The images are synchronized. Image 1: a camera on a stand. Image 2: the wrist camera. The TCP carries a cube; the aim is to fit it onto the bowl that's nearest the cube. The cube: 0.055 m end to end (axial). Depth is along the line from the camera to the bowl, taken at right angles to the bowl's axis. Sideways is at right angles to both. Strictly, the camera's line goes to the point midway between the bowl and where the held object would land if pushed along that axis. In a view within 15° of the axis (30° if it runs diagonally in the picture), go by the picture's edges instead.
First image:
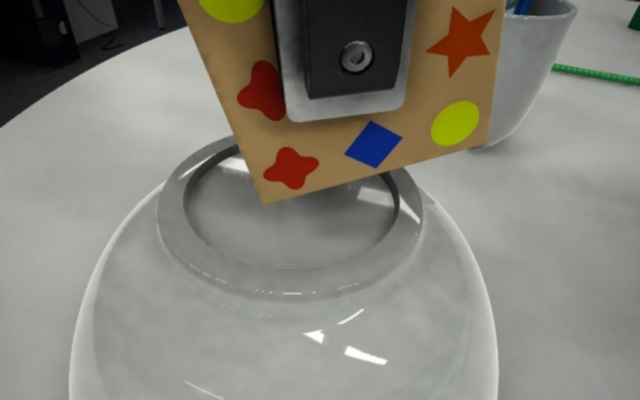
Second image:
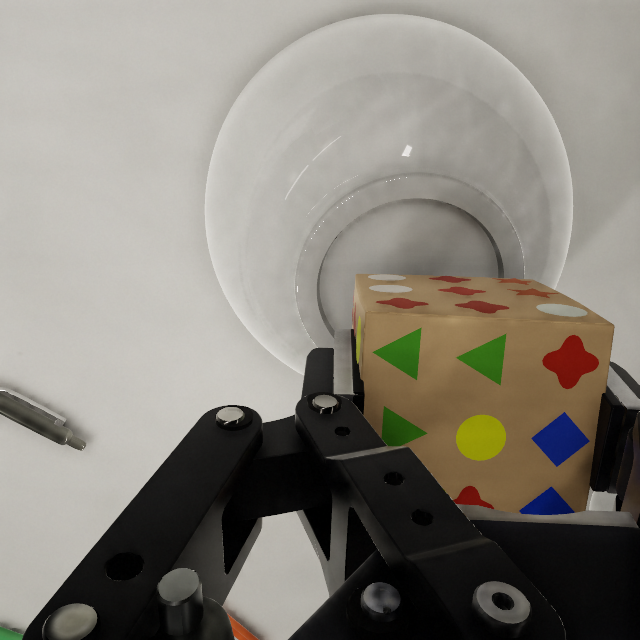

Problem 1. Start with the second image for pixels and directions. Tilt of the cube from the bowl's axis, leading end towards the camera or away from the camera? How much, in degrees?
14 degrees away
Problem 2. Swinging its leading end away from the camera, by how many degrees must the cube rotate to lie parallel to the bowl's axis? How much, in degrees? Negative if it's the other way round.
-14
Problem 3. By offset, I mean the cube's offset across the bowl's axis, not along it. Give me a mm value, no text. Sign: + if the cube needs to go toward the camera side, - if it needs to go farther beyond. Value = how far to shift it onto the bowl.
18
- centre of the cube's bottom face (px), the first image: (347, 118)
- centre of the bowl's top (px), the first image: (293, 196)
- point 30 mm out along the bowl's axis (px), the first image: (293, 99)
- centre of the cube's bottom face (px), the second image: (437, 361)
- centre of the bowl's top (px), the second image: (408, 285)
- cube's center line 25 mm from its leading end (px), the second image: (452, 389)
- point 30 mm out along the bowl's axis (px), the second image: (424, 330)
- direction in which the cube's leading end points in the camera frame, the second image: [0.02, -0.24, 0.97]
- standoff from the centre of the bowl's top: 20 mm
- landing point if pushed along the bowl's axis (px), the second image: (426, 329)
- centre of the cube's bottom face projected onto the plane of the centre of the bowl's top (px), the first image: (341, 177)
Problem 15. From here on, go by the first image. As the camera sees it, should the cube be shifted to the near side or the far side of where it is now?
the near side
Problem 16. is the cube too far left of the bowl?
no
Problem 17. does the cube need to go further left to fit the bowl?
yes
